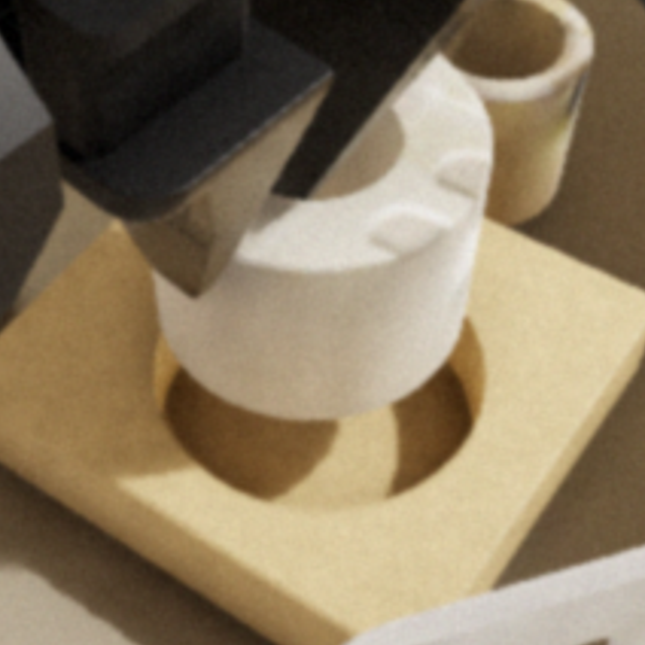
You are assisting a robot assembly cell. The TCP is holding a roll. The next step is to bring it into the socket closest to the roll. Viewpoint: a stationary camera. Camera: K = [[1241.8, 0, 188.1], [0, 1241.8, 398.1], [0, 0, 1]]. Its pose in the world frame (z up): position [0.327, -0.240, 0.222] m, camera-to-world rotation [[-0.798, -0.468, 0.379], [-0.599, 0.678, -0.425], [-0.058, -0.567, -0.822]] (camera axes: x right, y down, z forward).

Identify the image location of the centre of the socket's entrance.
(318, 365)
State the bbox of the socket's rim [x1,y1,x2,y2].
[153, 242, 485, 509]
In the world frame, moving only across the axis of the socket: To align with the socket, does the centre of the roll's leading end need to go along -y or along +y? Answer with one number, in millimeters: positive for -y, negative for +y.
-9.1
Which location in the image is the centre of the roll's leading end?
(309, 294)
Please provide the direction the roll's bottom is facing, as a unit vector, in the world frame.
[-0.01, 0.00, -1.00]
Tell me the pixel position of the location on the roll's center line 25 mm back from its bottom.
(311, 205)
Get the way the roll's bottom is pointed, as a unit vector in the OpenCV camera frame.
[0.07, 0.57, 0.82]
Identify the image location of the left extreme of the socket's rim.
(154, 359)
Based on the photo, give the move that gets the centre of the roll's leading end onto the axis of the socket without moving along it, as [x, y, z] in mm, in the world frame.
[-8.3, 9.1, 0.0]
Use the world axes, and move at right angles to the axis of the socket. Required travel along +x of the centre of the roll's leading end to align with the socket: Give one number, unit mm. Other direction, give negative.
-8.3
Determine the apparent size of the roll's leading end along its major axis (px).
305 px
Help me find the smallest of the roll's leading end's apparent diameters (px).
234 px
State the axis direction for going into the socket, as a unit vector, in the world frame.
[0.00, 0.00, -1.00]
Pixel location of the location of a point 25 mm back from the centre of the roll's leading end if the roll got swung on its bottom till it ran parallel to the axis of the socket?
(312, 206)
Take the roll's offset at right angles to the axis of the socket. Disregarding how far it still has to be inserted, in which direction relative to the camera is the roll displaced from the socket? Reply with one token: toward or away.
away
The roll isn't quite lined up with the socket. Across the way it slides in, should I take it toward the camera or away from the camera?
toward
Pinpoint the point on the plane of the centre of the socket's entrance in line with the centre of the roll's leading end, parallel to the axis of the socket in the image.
(308, 316)
